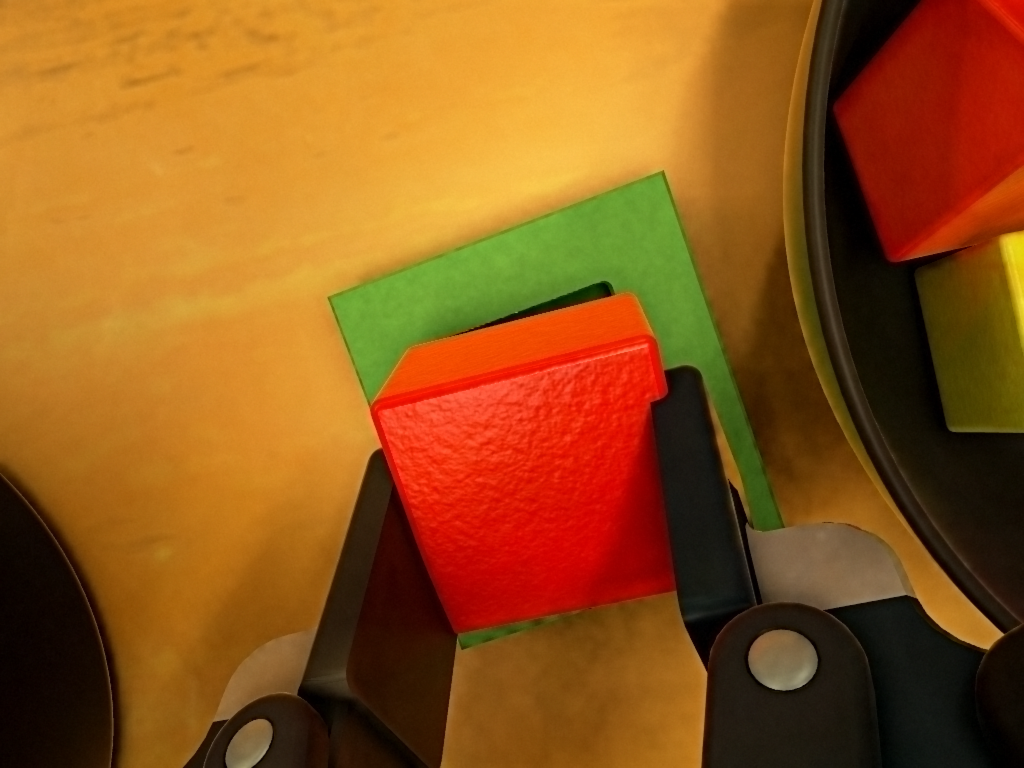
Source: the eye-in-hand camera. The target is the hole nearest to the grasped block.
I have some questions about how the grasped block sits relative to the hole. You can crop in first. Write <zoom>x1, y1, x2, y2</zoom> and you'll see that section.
<zoom>200, 170, 720, 690</zoom>
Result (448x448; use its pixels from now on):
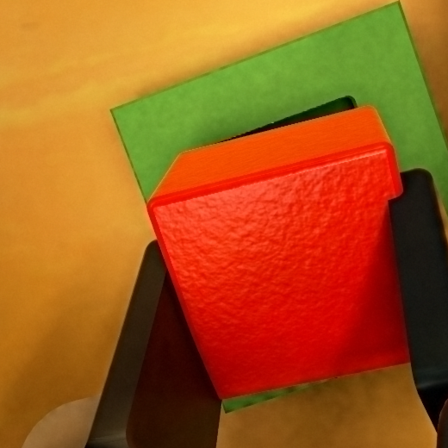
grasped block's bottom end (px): (298, 218)
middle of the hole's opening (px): (299, 201)
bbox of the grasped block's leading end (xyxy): [175, 102, 414, 320]
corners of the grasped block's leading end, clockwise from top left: (175, 152), (374, 102), (414, 281), (231, 320)
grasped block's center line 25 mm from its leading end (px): (296, 283)
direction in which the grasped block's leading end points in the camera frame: [0.06, -0.33, 0.94]

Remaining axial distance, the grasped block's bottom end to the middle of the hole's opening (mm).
Unclear from nearly end-on: about 13 to 28 mm. A look from the side would settle it.
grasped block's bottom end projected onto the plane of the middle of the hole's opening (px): (300, 202)
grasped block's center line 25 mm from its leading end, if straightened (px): (294, 246)

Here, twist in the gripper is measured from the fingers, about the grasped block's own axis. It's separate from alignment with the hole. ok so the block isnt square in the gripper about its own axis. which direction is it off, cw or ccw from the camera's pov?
cw

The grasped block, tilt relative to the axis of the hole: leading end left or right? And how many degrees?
left, 0.5 degrees

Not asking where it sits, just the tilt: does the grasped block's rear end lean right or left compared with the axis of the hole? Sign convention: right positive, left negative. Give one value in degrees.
0.5

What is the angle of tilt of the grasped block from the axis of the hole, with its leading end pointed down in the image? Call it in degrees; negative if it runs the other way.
-13.2

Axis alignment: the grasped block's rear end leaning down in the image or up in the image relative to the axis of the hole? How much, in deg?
down, 13.2 degrees

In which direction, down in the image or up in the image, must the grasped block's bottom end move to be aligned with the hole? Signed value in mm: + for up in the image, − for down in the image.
0.1

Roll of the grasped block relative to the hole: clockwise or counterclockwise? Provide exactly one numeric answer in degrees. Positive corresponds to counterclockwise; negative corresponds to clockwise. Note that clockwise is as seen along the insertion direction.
-5.5

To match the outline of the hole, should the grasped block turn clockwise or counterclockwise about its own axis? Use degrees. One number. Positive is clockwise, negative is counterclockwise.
-5.5
